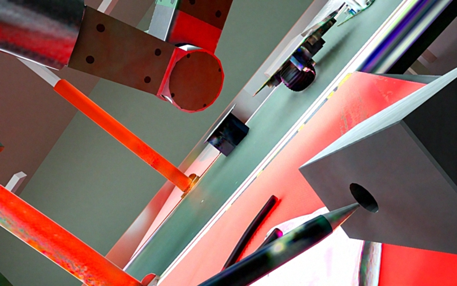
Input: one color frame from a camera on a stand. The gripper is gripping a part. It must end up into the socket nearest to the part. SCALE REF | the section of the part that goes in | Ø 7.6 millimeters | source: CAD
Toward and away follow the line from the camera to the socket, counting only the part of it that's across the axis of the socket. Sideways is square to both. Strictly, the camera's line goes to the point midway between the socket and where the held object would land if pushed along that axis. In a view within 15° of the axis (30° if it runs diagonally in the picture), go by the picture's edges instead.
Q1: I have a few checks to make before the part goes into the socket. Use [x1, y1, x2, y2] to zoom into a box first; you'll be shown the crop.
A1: [270, 150, 400, 280]
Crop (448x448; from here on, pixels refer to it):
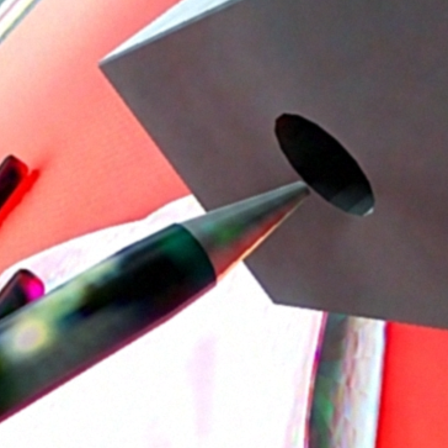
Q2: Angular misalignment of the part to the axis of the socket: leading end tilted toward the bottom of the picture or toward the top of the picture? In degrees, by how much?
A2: down, 7 degrees
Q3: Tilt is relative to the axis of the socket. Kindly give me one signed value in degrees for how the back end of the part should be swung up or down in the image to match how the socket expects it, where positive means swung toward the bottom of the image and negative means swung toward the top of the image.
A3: +7°
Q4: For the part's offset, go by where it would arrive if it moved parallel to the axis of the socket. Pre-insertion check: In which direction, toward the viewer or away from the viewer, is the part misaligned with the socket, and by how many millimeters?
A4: Toward the viewer, 2 mm
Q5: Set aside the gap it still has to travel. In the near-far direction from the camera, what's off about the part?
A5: It's too near the camera.
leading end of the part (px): (304, 188)
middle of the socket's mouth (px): (322, 164)
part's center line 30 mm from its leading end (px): (59, 335)
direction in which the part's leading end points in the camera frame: [0.88, -0.44, 0.19]
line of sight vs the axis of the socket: 66 degrees
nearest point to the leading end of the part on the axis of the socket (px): (294, 187)
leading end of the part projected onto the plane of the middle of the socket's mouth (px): (333, 165)
